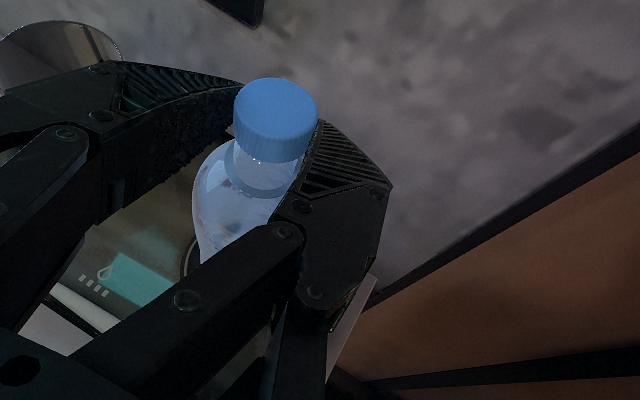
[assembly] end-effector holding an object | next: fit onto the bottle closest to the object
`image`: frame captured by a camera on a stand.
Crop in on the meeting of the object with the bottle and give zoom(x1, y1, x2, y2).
zoom(220, 90, 340, 210)
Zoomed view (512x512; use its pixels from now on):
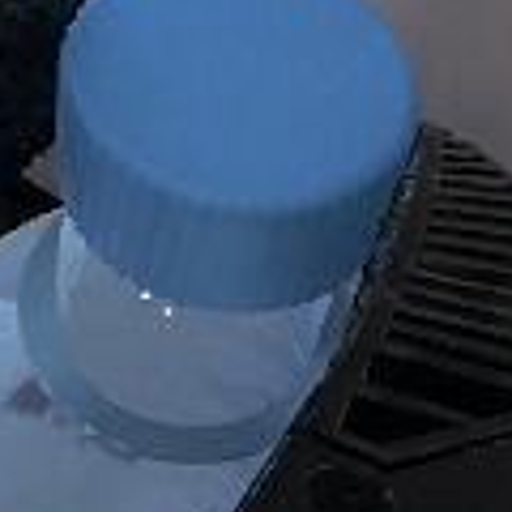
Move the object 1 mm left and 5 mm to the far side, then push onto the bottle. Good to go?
Not yet. That move goes the wrong way. Tilt the object's top 2 degrees right and 4 degrees to the near side, pivoting on its leading end. Shift the object 1 mm left and 5 mm to the near side. Then slide it straight on.
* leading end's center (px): x=227, y=177
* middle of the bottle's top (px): x=201, y=251
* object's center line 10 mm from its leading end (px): x=240, y=100
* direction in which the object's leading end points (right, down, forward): [-0.20, 0.51, 0.83]
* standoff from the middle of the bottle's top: 5 mm
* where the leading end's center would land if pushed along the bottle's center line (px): x=220, y=209
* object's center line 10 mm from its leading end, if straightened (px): x=243, y=108
